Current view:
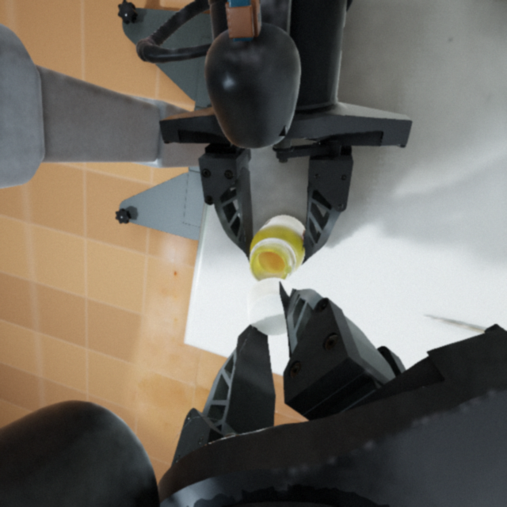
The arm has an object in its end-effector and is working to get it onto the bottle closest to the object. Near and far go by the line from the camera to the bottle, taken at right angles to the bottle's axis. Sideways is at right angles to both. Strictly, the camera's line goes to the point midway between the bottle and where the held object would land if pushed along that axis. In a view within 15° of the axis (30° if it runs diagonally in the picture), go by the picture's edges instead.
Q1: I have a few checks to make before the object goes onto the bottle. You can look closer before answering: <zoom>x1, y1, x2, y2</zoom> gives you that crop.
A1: <zoom>200, 220, 360, 380</zoom>
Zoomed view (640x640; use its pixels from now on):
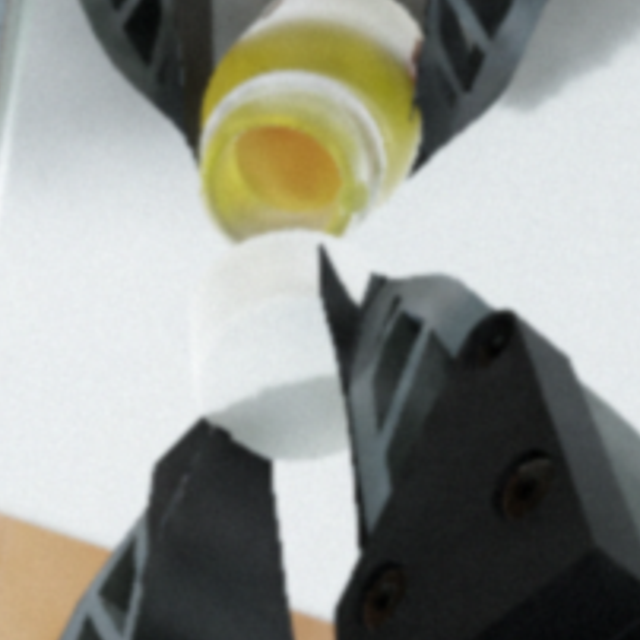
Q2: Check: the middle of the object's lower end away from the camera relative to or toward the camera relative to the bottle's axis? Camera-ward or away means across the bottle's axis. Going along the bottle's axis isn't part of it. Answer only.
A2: away
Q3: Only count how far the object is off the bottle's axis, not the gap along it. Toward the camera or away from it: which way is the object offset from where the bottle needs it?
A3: Away
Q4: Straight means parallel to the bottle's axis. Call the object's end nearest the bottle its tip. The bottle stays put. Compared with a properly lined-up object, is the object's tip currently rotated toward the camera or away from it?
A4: The tip is rotated 4.8° toward the camera.
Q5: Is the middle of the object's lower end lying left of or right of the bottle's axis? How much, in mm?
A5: 8.8 mm right
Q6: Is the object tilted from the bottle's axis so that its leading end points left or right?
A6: left
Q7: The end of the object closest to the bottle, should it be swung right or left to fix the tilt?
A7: It should be swung right.
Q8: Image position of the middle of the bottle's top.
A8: (281, 192)
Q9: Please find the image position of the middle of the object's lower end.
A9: (290, 313)
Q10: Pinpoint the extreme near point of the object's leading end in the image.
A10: (328, 232)
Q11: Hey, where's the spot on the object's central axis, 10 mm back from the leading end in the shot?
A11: (296, 354)
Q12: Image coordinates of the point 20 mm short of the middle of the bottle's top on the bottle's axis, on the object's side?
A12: (257, 239)
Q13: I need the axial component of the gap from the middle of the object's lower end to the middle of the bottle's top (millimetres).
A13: 10.6
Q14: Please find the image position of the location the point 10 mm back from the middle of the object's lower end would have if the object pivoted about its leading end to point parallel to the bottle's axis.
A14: (279, 343)
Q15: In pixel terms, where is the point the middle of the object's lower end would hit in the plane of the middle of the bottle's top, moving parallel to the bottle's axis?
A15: (300, 285)
